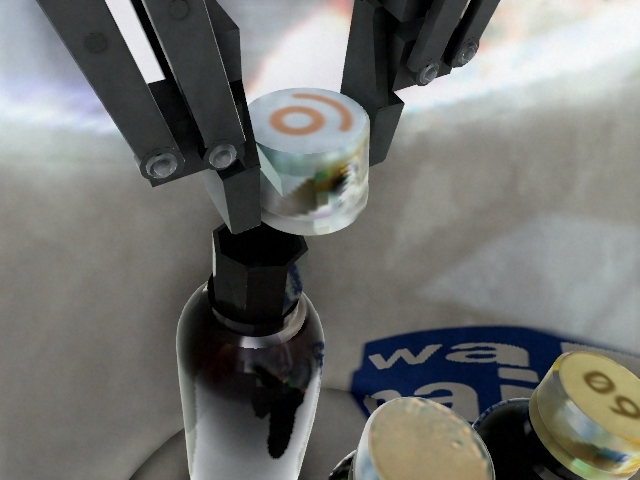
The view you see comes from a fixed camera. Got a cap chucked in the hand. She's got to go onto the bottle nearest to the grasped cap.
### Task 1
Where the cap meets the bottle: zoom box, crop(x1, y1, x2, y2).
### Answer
crop(160, 110, 460, 410)
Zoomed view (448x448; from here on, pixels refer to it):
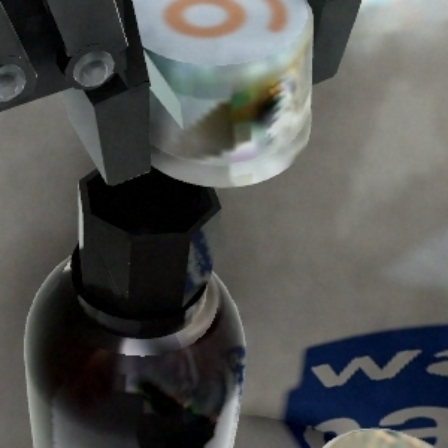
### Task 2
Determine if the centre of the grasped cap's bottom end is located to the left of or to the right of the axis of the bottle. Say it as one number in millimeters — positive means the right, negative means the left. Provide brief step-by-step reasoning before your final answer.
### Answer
Lower end at [218, 121], bottle at [150, 194]
Gap along the axis ≈ 15.9 mm
Pushed straight on, it lands at [208, 195]
Its miss has a component of 57.8 px to the right
Scale that way ≈ 5.48 px/mm
Offset = 57.8 / 5.48 = 10.5 mm
So: 10.5
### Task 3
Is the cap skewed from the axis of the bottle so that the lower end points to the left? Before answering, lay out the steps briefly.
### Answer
Lower end at [218, 121]
20 mm back along its center line: [216, 17]
If it were straight, that would be at [233, 9]
The difference has a component of 17.2 px to the left
At about 6.66 px/mm, that's 17.2 / 6.66 = 2.6 mm
Its tail end leans asin(2.6 / 20) = 7° that way, so its lower end points to the right
So: No
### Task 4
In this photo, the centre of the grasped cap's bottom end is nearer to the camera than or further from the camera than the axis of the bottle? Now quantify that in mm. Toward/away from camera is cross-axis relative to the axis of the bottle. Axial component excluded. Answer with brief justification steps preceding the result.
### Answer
Lower end at [218, 121], bottle at [150, 194]
Gap along the axis ≈ 15.9 mm
Pushed straight on, it lands at [208, 195]
Its miss has a component of 4.8 px further from the camera
Scale that way ≈ 3.33 px/mm
Offset = 4.8 / 3.33 = 1.4 mm
So: Further, 1.4 mm
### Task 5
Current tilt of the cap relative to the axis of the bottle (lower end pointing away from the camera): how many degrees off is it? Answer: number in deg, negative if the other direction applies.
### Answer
9
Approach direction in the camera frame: [-0.13, 0.79, 0.60]
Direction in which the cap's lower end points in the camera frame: [-0.01, 0.69, 0.72]
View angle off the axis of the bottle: 52 degrees
